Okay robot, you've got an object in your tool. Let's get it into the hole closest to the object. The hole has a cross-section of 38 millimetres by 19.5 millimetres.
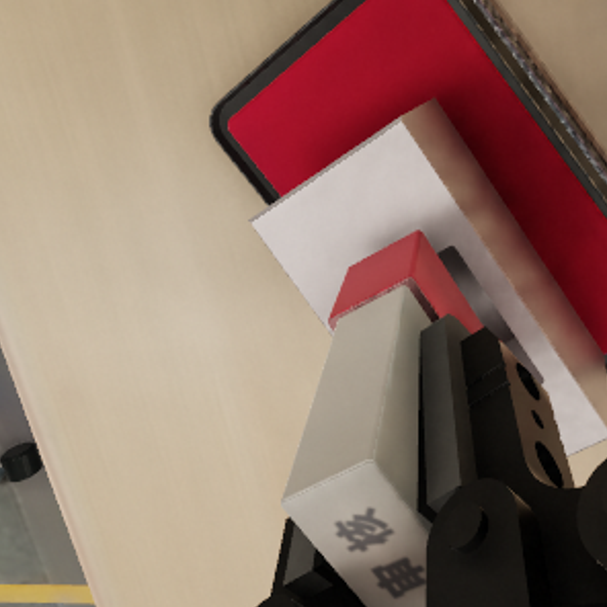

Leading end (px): (428, 315)
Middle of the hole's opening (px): (464, 333)
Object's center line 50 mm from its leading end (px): (409, 490)
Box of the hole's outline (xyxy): [382, 243, 546, 417]
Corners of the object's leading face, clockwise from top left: (346, 267), (420, 227), (506, 361), (435, 395)
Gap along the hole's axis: 4.9 mm
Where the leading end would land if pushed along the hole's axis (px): (432, 306)
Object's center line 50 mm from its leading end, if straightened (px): (359, 463)

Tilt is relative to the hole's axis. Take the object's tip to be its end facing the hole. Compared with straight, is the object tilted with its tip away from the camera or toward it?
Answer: It's tilted with its tip toward the camera.

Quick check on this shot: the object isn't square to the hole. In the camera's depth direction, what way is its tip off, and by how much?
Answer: Toward the camera, 2°

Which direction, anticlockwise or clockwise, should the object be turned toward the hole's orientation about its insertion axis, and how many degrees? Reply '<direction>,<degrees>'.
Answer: anticlockwise,4

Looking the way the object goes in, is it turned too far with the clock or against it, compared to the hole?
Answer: With it

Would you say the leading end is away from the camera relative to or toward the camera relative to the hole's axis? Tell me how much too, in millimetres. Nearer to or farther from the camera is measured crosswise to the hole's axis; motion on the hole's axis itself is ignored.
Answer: Toward, 3.4 mm

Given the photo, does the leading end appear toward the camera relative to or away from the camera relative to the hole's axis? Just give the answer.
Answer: Toward

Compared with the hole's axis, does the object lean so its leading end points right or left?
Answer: Left

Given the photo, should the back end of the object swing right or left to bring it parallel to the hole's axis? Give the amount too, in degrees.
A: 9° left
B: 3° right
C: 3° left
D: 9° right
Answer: A

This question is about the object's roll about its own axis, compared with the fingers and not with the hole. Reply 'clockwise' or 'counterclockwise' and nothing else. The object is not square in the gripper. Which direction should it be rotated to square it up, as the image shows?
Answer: counterclockwise
